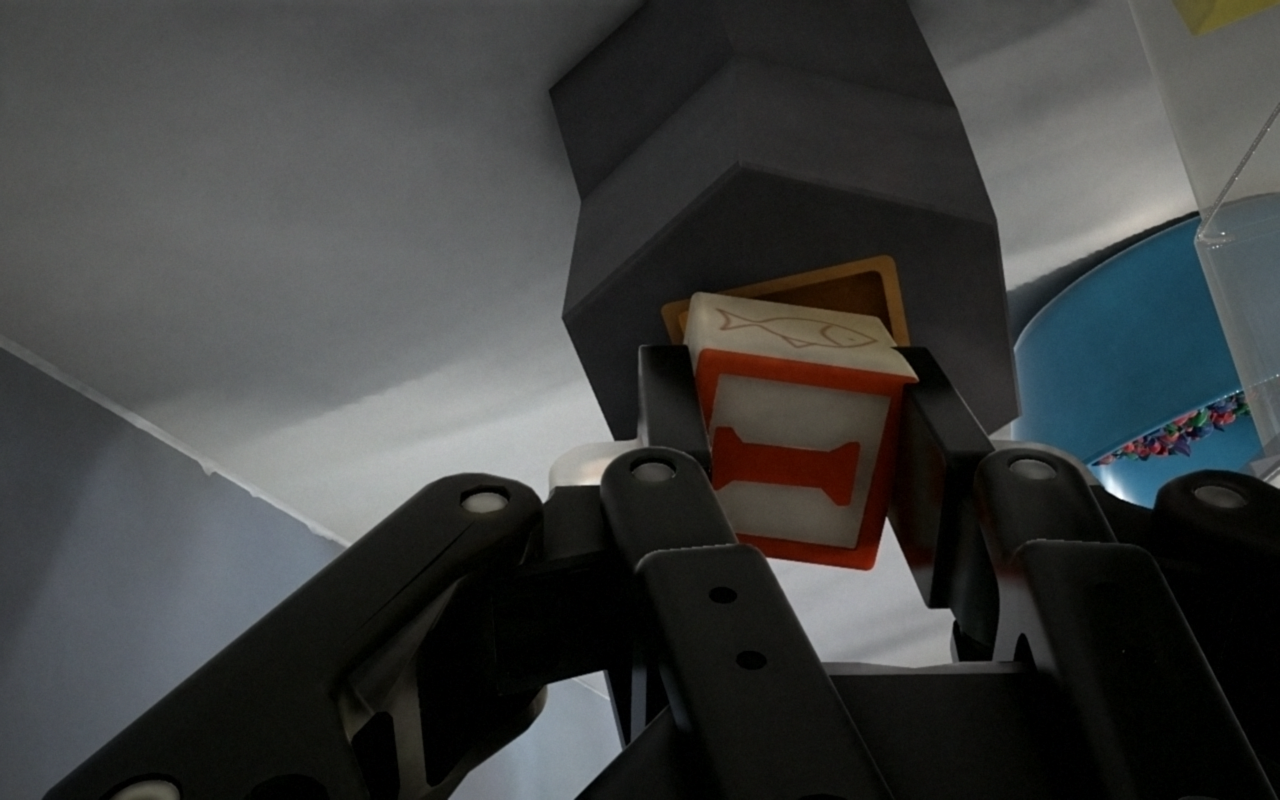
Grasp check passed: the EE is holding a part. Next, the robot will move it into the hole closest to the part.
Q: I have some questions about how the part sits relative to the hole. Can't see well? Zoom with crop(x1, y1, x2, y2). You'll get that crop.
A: crop(490, 60, 990, 560)
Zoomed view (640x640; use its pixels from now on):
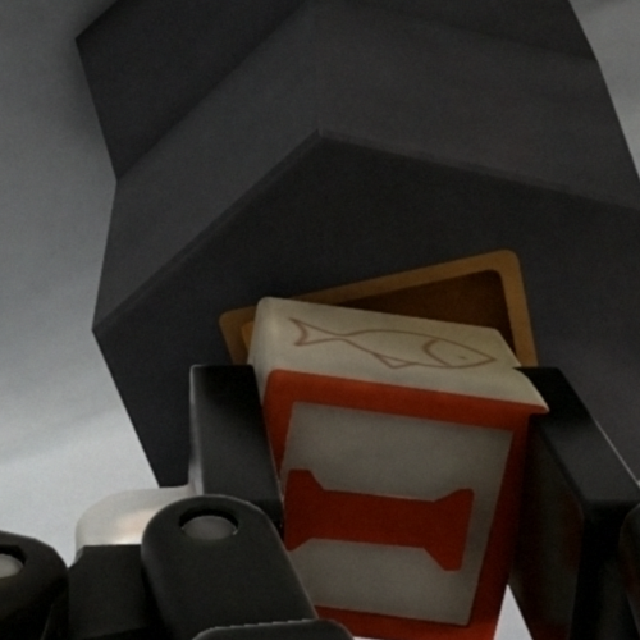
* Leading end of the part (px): (357, 423)
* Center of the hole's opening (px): (393, 396)
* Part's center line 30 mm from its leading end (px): (383, 513)
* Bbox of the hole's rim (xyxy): [236, 267, 540, 508]
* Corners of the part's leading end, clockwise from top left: (256, 293), (500, 327), (453, 547), (220, 515)
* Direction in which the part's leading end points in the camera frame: [0.01, -0.33, 0.94]
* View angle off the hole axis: 39°
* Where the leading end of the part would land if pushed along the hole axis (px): (354, 377)

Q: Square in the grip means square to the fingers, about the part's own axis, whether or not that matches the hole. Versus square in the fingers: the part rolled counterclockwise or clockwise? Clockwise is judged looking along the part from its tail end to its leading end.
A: Clockwise

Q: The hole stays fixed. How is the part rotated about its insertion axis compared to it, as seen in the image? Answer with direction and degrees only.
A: clockwise 25 degrees

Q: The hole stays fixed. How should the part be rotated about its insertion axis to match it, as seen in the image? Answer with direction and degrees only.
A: counterclockwise 25 degrees

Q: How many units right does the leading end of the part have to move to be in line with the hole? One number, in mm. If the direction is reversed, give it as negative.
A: 4.9

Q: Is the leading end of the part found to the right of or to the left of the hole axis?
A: Left

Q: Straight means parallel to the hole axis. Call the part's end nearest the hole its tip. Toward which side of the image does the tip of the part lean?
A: Left

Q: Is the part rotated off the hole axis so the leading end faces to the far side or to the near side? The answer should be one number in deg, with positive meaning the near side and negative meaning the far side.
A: -20

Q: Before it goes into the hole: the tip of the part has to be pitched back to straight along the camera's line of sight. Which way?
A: Toward the lens

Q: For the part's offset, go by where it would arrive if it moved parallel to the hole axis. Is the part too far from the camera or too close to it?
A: Too close to the camera, by 3.8 mm.

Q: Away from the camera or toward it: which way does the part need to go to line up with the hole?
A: away
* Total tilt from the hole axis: 21°
